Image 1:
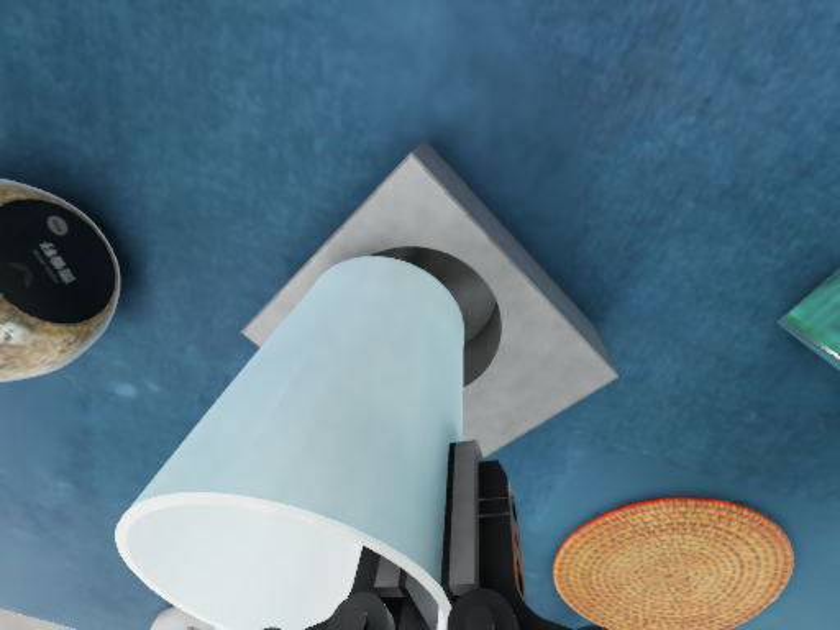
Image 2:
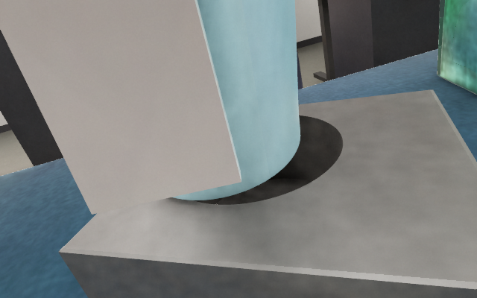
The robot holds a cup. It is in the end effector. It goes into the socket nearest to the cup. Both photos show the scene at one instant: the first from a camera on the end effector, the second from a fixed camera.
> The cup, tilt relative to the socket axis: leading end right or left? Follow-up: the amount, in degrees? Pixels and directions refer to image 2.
0°
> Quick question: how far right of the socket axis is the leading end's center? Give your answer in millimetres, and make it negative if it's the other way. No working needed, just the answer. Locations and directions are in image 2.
-12.5
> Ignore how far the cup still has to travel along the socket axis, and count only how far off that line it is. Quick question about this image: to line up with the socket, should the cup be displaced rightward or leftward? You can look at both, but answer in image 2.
It should be displaced rightward.
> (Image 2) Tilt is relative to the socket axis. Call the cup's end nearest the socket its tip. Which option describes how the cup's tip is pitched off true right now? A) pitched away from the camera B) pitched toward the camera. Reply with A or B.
A
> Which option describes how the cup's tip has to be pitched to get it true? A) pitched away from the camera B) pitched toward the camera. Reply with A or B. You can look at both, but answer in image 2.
B
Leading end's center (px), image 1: x=384, y=327
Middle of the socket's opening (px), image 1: x=414, y=328
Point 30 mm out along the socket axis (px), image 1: x=405, y=368
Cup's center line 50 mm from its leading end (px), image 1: x=349, y=420
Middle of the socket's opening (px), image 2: x=252, y=150
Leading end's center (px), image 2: x=220, y=143
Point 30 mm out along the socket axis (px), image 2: x=236, y=83
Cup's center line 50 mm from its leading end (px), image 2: x=184, y=21
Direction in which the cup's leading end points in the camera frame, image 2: [0.21, 0.80, 0.57]
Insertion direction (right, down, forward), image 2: [0.23, 0.87, 0.43]
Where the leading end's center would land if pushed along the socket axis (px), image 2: x=225, y=158
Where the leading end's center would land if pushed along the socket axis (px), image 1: x=387, y=319
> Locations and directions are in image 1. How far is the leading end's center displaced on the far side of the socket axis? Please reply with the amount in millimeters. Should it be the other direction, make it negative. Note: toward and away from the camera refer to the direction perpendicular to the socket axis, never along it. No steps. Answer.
-0.8
